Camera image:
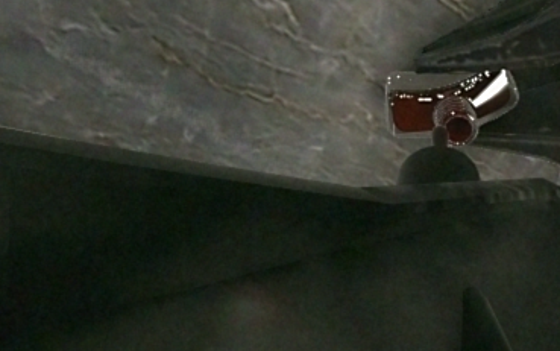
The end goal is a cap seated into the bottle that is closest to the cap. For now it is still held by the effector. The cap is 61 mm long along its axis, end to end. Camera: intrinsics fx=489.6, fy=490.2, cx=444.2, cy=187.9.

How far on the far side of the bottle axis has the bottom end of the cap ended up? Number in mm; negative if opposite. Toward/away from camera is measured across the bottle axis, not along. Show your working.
Leading end at (439, 132), bottle at (458, 129)
Gap along the axis ≈ 23.4 mm
Pushed straight in, it lands at (432, 98)
Its miss has a component of 37.0 px toward the camera
Scale that way ≈ 3.49 px/mm
Offset = 37.0 / 3.49 = 10.6 mm
Answer: -10.6
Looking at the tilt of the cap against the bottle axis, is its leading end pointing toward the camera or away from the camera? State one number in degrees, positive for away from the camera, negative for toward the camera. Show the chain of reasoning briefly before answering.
If it were straight, the cap would be seen about 23° from end-on
It's seen about 22° from end-on
Its back end leans 23 - 22 = 1° toward the camera, so its leading end points away from the camera
Answer: 1
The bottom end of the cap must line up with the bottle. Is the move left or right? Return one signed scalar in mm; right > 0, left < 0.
4.5
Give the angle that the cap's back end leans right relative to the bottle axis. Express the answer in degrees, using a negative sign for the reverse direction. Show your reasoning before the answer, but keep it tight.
Leading end at (439, 132)
20 mm back along its center line: (438, 172)
If it were straight, that would be at (448, 172)
The difference has a component of 9.8 px left
At about 5.31 px/mm, that's 9.8 / 5.31 = 1.8 mm
Its back end leans asin(1.8 / 20) = 5° that way, so its leading end points right
Answer: -5
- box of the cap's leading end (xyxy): [431, 124, 448, 140]
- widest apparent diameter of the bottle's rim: 27 px
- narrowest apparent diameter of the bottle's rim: 24 px
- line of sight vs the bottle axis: 23°
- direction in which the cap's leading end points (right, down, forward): [0.01, -0.48, 0.88]
